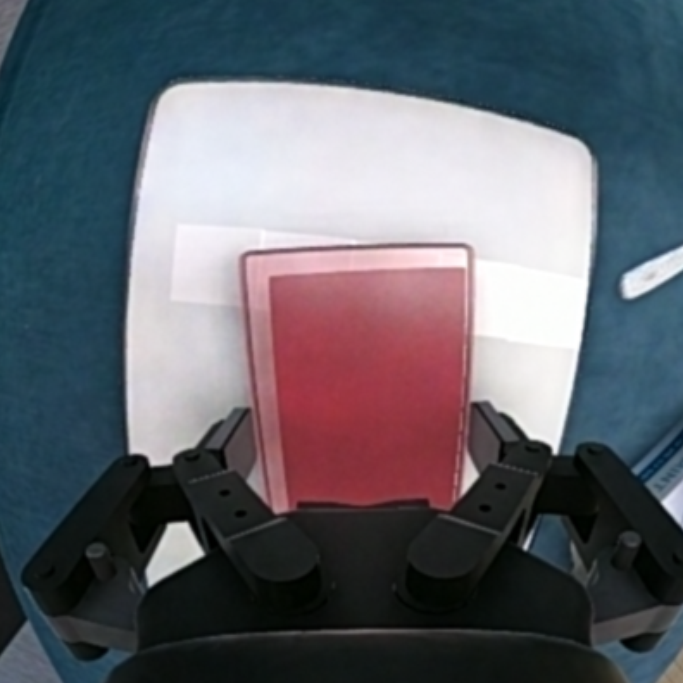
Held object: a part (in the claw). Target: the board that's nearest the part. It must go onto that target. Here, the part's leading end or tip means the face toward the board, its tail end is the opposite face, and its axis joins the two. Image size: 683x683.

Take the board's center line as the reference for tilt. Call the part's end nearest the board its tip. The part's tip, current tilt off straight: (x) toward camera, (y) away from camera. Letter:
x
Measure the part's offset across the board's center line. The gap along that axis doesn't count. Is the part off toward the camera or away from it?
toward
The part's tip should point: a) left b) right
a
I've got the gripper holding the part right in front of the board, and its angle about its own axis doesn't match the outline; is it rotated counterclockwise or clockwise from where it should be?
It's rotated 8° counterclockwise from where it should be.
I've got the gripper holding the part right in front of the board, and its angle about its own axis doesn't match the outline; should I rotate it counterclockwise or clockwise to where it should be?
Rotate it 8° clockwise.
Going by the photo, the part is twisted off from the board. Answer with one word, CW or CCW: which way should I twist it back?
CW
